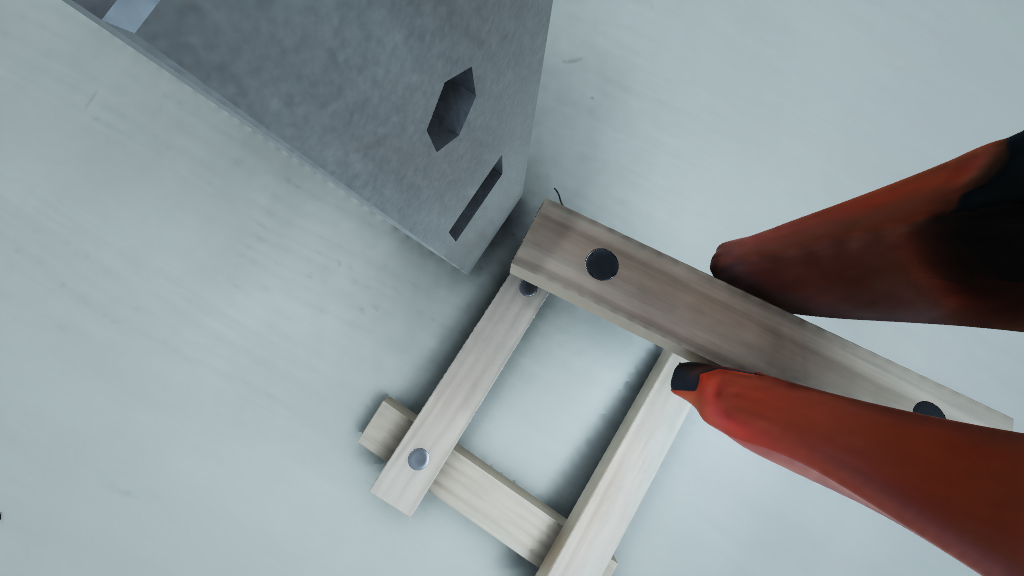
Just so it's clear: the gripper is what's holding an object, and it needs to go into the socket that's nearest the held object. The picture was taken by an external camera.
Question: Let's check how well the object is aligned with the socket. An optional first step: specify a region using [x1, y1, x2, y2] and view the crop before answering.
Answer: [320, 0, 810, 490]
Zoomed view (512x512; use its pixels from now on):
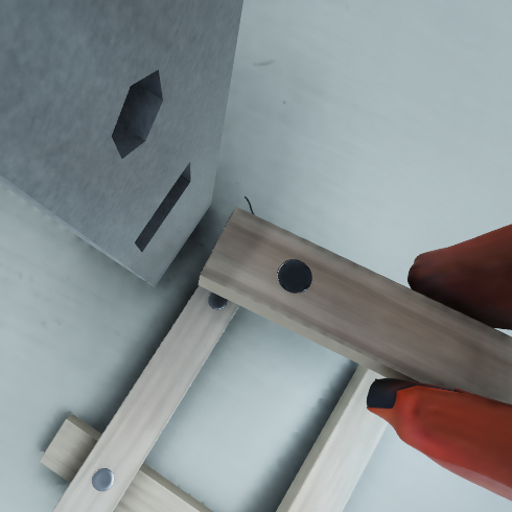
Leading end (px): (216, 246)
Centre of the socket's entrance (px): (164, 209)
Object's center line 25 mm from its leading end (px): (318, 294)
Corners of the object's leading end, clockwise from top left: (235, 205), (230, 221), (197, 285), (199, 275)
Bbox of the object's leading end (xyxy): [197, 205, 235, 285]
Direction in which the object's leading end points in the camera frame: [-0.90, -0.44, 0.05]
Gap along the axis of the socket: 15 mm
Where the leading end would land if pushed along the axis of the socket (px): (161, 209)
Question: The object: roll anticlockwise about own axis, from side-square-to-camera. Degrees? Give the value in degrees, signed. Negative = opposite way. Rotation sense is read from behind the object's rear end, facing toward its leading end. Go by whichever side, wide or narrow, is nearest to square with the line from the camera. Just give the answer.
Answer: -24
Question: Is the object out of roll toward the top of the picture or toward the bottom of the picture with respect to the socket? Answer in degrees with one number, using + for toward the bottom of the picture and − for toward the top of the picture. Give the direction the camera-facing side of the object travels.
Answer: -11
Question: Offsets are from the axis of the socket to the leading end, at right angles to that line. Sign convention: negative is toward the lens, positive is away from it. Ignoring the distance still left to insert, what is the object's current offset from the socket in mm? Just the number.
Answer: -3
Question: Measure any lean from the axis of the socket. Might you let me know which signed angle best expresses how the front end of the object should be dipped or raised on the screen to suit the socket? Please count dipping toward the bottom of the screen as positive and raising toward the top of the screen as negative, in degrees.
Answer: -8°
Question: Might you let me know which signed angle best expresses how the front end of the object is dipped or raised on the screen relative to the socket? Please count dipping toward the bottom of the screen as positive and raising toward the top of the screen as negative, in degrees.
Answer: +8°
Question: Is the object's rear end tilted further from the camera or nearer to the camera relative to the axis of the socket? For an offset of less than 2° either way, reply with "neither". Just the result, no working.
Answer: neither
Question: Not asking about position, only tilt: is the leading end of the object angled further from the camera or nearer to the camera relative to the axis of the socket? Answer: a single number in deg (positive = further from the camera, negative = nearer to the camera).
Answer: +1
